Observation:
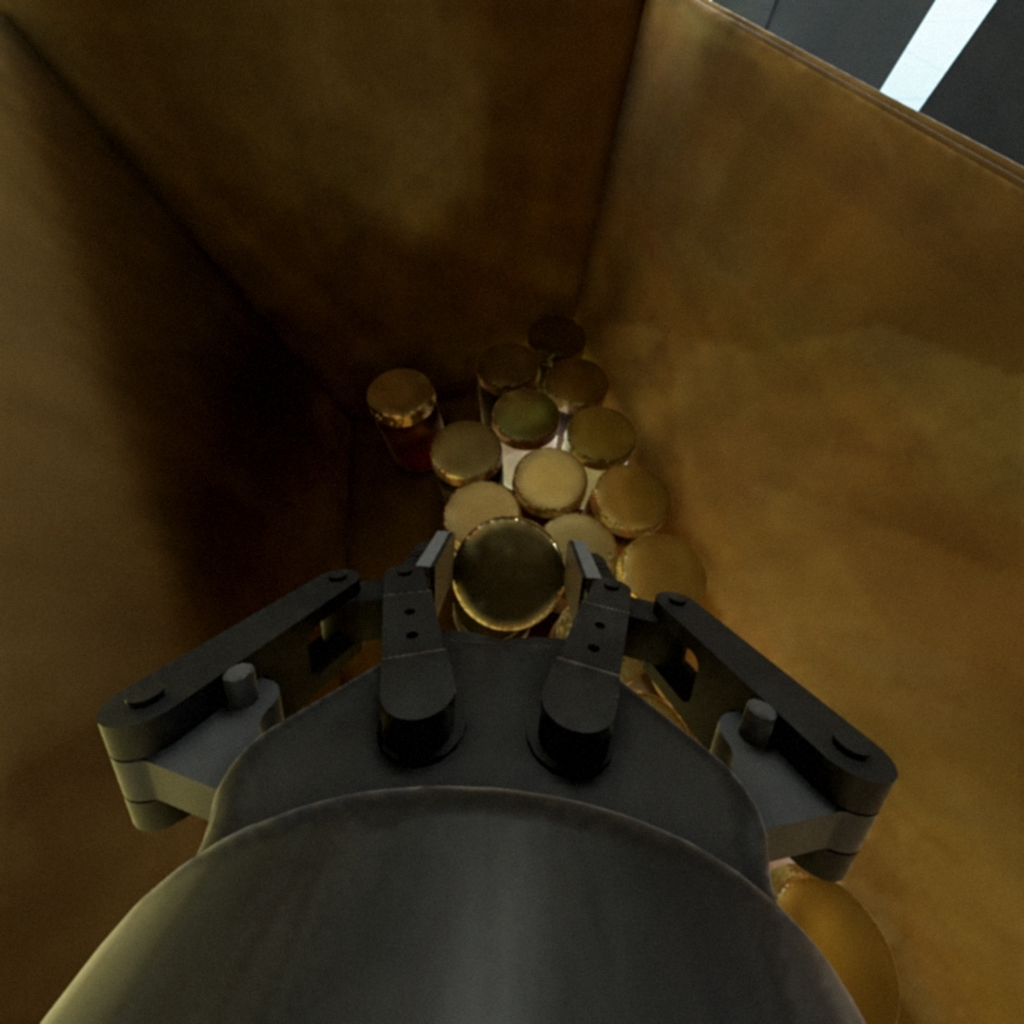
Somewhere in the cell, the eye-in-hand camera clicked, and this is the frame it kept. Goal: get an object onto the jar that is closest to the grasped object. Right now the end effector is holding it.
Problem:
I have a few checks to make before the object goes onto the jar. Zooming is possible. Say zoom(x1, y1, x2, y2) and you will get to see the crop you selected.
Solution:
zoom(410, 470, 600, 660)
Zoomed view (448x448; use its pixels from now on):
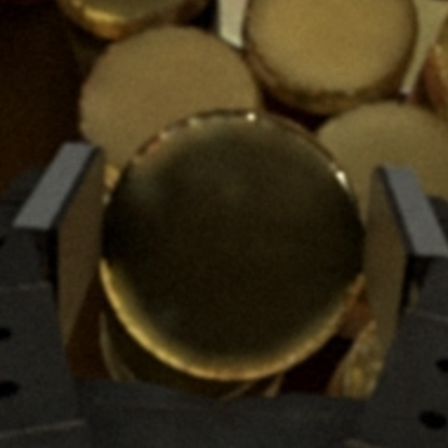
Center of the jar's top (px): (193, 303)
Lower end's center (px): (233, 238)
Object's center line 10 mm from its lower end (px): (232, 244)
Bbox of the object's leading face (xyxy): [103, 108, 362, 369]
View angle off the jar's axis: 13 degrees
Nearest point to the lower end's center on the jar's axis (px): (183, 253)
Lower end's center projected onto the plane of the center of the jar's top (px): (233, 290)
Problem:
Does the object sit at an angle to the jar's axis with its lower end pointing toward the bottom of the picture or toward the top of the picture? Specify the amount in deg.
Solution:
Up, 24 degrees
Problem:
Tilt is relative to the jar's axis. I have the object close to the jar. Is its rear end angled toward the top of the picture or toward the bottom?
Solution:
Bottom
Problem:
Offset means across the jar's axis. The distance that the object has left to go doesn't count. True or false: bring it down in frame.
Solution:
True
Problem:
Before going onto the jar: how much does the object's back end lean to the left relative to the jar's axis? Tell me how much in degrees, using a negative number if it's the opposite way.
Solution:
0
